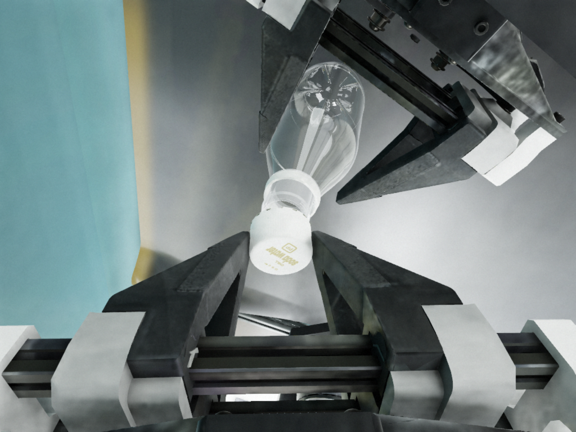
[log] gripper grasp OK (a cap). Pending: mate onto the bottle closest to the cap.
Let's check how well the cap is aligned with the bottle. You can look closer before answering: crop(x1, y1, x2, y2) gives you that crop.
crop(240, 190, 340, 290)
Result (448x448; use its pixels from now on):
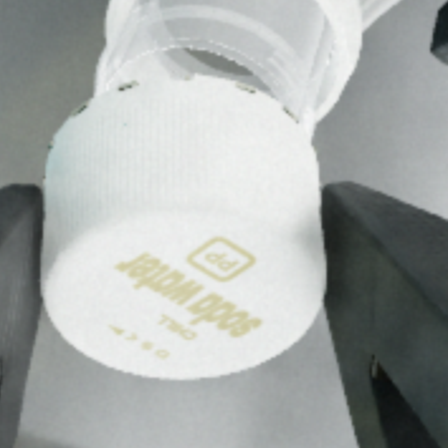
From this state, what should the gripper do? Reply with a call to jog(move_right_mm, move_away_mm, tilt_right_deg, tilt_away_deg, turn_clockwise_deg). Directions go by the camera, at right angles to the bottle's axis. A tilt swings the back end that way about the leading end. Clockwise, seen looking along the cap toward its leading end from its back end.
jog(-0.4, -1.6, -15, -2, 0)
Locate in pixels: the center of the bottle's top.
(195, 126)
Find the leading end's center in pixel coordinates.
(182, 171)
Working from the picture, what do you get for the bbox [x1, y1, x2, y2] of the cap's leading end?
[45, 72, 318, 259]
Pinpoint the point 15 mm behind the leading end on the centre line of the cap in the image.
(183, 275)
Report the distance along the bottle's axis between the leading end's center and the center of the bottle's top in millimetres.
6 mm
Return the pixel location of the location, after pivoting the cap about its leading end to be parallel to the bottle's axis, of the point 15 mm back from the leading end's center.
(148, 262)
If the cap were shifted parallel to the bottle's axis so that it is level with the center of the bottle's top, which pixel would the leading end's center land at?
(195, 137)
